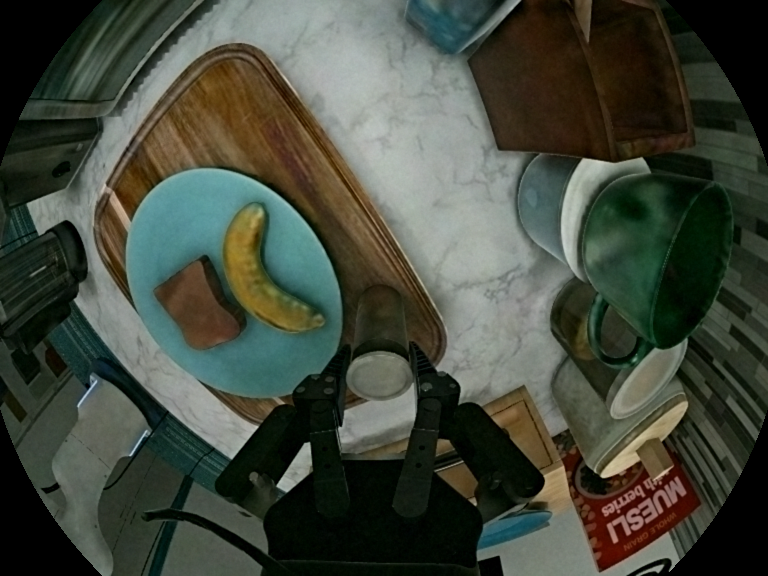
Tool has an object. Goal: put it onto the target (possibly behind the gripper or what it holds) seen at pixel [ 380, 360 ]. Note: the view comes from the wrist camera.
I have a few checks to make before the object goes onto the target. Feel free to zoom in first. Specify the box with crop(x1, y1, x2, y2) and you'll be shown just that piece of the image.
crop(330, 310, 450, 430)
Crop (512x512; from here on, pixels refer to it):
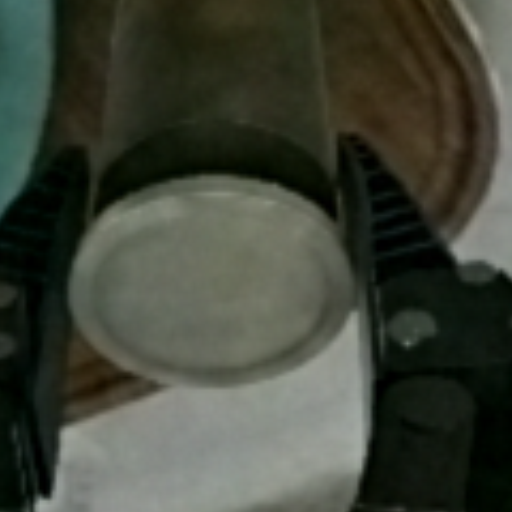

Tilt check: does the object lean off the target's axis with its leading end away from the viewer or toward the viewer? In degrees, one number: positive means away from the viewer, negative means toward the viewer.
-2

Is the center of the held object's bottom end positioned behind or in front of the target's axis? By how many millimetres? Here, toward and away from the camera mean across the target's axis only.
0.5 mm behind
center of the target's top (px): [215, 217]
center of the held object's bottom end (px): [212, 277]
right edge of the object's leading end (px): [353, 276]
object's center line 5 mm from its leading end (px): [212, 302]
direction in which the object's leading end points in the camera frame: [-0.01, -0.47, 0.88]
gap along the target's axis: 13.3 mm
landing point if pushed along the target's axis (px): [212, 219]
